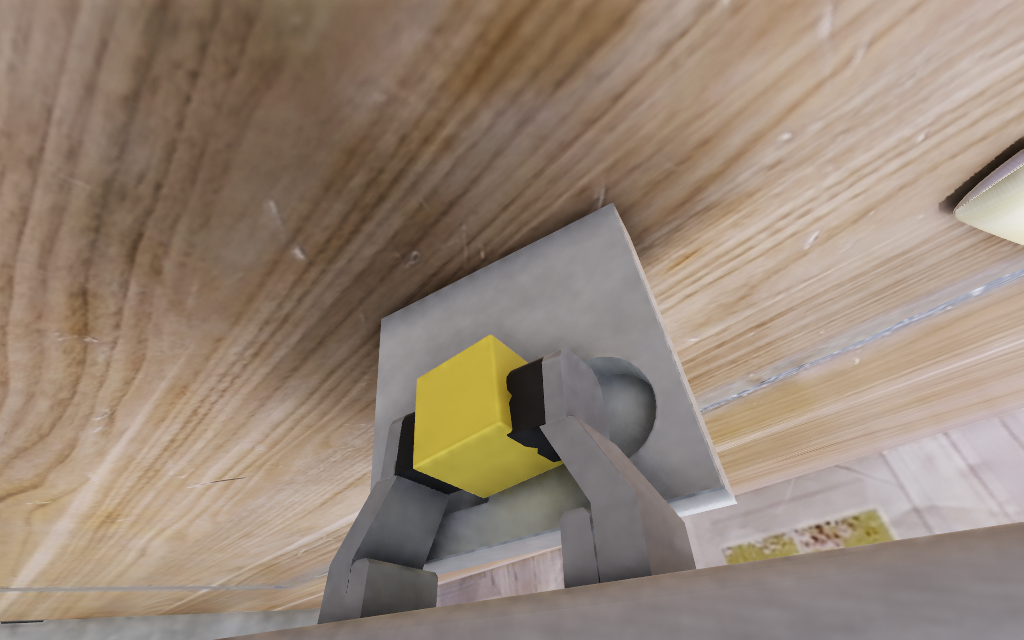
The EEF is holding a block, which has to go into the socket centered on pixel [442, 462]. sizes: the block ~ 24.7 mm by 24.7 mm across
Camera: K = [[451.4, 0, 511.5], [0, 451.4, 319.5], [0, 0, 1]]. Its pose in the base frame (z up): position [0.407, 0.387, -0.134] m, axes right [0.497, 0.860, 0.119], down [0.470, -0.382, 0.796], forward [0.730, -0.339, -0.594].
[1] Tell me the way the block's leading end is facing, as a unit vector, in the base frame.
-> [0.99, 0.11, 0.11]

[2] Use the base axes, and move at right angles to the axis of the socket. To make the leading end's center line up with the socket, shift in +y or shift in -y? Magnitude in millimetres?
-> -y, 26.1 mm

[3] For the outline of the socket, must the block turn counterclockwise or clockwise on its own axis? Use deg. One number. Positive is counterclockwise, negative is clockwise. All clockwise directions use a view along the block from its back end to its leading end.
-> -3.7

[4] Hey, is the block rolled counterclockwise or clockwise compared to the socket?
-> counterclockwise

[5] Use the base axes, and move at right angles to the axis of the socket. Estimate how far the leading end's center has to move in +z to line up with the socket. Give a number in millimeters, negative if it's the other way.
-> -1.1

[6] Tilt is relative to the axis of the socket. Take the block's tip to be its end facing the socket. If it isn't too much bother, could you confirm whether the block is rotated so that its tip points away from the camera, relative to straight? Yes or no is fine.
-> No

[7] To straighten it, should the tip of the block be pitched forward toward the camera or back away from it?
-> The tip should be pitched back away from the camera.

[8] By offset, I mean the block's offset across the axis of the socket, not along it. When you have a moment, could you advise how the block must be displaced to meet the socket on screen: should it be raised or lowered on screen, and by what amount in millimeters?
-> Lowered, 14.4 mm

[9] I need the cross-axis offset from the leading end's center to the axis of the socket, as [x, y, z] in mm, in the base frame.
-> [0.0, -26.1, -1.1]

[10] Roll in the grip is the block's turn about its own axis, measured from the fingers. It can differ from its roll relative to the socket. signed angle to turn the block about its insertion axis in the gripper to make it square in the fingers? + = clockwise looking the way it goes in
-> +7.0°

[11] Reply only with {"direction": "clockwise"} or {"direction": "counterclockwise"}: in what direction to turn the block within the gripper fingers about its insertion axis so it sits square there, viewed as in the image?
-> {"direction": "clockwise"}

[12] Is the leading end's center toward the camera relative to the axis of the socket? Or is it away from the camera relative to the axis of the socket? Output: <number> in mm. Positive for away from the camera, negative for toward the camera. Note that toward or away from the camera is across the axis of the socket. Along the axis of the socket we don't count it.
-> -21.7

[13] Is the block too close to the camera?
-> Yes.

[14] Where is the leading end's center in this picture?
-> [517, 436]

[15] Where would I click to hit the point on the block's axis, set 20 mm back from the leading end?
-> [466, 406]

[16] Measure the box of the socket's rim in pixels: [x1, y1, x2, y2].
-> [401, 400, 489, 527]

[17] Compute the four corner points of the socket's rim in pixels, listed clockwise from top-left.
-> [404, 430], [480, 400], [489, 502], [401, 527]

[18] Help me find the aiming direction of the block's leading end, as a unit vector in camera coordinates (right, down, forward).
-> [0.60, 0.51, 0.62]

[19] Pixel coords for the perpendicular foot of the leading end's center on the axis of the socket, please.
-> [436, 460]

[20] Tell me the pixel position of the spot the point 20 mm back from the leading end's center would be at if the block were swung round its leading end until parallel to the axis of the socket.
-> [474, 411]

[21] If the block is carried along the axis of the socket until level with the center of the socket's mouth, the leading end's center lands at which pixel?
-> [522, 439]
